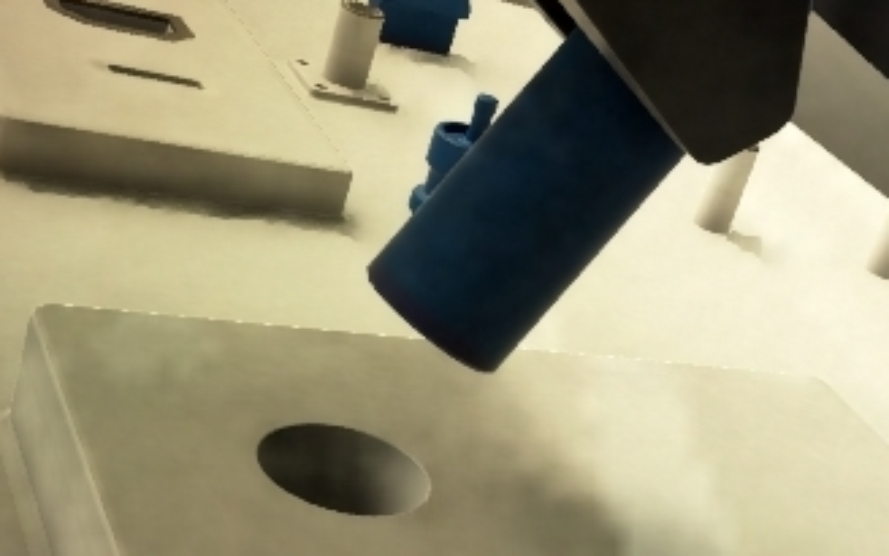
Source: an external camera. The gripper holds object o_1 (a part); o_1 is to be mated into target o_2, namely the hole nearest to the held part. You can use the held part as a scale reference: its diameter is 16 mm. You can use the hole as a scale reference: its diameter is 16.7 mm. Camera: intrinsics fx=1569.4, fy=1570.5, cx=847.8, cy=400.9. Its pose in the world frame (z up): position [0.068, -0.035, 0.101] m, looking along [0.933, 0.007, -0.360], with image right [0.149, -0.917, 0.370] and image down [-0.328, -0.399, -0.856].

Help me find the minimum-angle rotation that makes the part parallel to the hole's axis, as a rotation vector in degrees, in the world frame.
[-19, -18, 0]
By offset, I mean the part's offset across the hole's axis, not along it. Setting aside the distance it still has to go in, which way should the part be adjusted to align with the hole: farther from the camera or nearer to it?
Nearer
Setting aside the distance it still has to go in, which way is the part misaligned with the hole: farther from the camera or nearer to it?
Farther
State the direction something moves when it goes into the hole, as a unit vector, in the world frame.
[0.00, 0.00, -1.00]
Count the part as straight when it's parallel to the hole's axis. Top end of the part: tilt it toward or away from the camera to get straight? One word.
toward
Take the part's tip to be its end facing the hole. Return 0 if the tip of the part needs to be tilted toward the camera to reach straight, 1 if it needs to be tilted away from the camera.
1
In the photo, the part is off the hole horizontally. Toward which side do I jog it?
The left side
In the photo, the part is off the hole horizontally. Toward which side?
The right side
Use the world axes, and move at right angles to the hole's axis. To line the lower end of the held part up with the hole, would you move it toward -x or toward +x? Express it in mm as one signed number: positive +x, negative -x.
-5.3
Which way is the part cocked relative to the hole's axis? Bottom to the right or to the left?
left
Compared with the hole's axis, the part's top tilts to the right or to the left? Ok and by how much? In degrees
right, 23 degrees
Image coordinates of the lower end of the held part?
(428, 323)
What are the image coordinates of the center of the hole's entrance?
(345, 467)
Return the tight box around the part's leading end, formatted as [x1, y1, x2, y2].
[363, 269, 492, 376]
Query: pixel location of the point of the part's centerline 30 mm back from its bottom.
(627, 96)
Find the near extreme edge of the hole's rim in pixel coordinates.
(331, 509)
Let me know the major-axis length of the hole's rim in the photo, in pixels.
175 px
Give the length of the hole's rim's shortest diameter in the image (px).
83 px
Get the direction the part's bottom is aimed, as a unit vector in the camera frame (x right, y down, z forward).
[-0.67, 0.74, 0.04]
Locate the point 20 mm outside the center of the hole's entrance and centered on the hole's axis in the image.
(398, 291)
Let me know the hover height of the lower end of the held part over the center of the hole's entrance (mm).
15.8 mm
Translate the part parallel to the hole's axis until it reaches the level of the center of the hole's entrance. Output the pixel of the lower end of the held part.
(387, 456)
